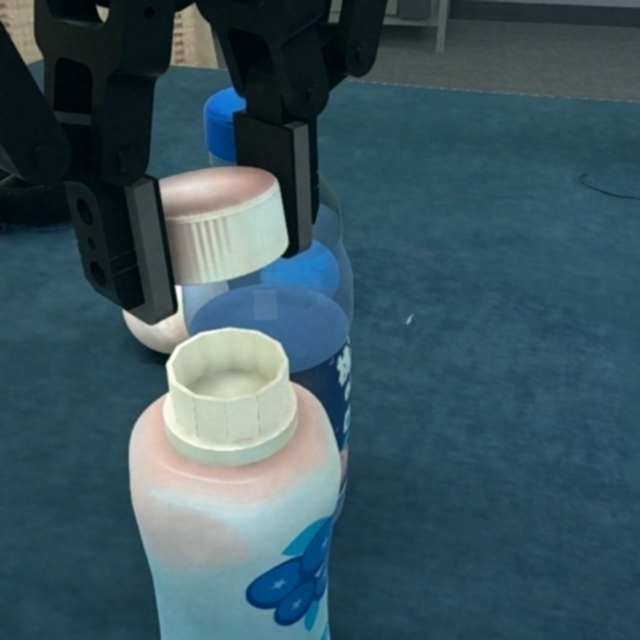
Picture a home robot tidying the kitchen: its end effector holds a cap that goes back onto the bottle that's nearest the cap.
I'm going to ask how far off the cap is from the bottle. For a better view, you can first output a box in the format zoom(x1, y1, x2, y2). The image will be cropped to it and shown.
zoom(30, 120, 420, 510)
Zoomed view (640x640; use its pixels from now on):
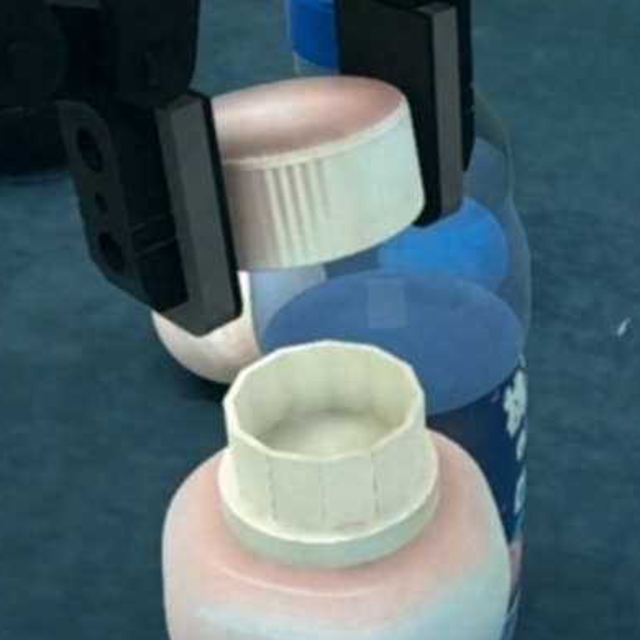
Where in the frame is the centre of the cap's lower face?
[300, 220]
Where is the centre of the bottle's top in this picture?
[324, 397]
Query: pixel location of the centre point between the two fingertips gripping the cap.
[299, 224]
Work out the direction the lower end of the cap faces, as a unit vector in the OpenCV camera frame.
[0.13, 0.89, 0.44]
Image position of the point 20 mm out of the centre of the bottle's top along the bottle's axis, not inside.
[316, 301]
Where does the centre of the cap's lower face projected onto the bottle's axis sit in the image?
[310, 227]
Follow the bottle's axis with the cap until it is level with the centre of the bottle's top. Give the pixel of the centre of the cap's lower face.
[314, 389]
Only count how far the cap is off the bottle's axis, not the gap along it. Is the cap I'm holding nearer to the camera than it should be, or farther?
It's farther than it should be.
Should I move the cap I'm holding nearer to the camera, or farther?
I should move it nearer.
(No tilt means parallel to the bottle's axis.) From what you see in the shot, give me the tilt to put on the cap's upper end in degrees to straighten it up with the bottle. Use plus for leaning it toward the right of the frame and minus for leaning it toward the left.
6°
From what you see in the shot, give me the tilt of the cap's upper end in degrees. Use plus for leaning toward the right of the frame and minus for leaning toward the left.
-6°
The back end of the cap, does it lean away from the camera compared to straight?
Yes
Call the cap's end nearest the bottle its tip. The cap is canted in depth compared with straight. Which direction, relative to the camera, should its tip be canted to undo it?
Away from the camera
